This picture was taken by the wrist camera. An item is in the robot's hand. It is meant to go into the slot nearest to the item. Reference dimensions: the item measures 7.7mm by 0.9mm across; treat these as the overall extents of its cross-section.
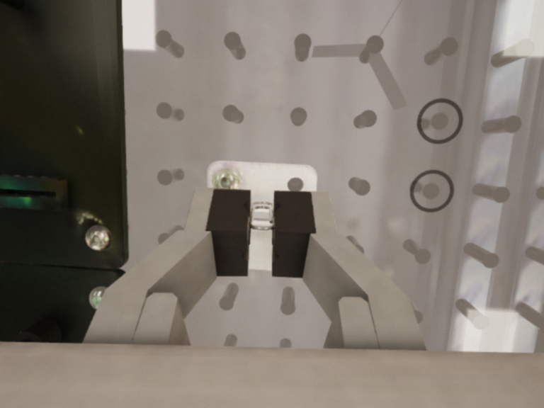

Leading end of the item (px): (262, 202)
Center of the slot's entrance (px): (257, 221)
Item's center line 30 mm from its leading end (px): (261, 224)
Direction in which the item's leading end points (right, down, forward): [-0.02, -0.18, 0.98]
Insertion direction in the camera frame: [0.07, -0.16, 0.98]
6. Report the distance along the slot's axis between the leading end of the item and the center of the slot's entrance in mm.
Hard to tell when looking along the axis: about 0 to 11 mm. A side view would help.
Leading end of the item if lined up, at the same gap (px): (256, 223)
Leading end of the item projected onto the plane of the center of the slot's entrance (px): (263, 201)
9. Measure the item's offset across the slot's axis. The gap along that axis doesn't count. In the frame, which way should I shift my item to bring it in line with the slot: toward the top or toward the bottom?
bottom
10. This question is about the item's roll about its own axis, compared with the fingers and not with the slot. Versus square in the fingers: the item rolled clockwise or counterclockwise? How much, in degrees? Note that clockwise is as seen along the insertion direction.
Counterclockwise, 1 degree
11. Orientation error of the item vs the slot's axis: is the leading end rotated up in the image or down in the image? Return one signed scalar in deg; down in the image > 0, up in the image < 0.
-1
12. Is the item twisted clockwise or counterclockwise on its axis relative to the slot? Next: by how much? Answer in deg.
Counterclockwise, 1 degree
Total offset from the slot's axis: 7.5 mm
